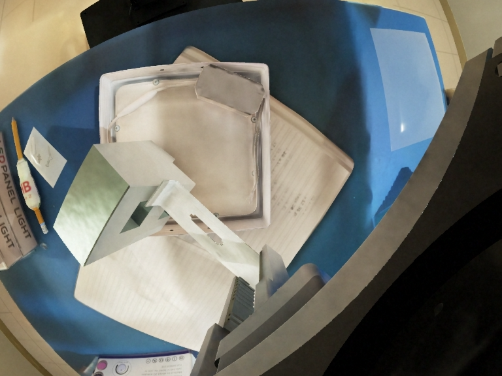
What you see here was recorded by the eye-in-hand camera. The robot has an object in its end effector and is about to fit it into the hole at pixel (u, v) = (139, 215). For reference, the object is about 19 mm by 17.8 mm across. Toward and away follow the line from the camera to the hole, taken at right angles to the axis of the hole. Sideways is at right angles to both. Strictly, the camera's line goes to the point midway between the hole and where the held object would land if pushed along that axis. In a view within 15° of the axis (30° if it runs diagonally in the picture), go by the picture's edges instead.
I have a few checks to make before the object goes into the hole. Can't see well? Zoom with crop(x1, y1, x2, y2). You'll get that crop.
crop(60, 140, 240, 320)
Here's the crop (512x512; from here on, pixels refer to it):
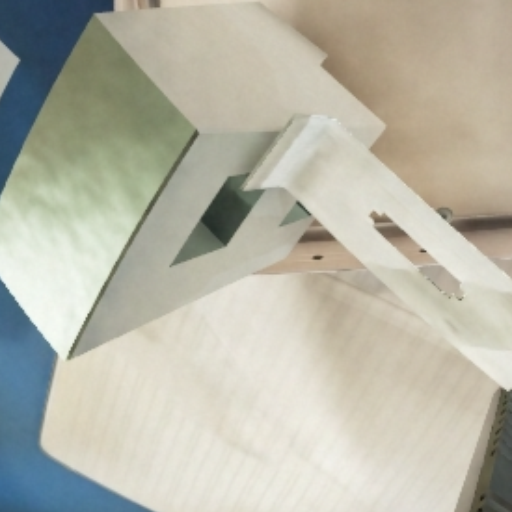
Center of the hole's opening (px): (226, 215)
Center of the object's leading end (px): (287, 150)
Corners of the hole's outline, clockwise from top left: (228, 176), (281, 168), (225, 246), (169, 267)
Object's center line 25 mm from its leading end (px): (374, 235)
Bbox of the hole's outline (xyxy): [169, 168, 281, 267]
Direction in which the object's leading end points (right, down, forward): [-0.75, -0.65, 0.07]
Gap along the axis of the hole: 2.0 mm
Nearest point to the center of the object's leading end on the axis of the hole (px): (233, 222)
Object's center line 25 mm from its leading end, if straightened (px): (377, 233)
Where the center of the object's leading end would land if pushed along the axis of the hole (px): (281, 144)

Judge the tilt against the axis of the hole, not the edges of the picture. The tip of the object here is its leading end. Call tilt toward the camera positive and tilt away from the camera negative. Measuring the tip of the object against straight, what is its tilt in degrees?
-3°

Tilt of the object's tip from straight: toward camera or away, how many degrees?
Away, 3°

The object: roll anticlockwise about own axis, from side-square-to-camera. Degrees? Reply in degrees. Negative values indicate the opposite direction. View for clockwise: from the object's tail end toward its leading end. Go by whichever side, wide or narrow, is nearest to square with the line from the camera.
20

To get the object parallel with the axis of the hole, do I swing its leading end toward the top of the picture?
No

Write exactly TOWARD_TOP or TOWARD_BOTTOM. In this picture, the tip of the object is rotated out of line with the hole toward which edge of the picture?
TOWARD_TOP
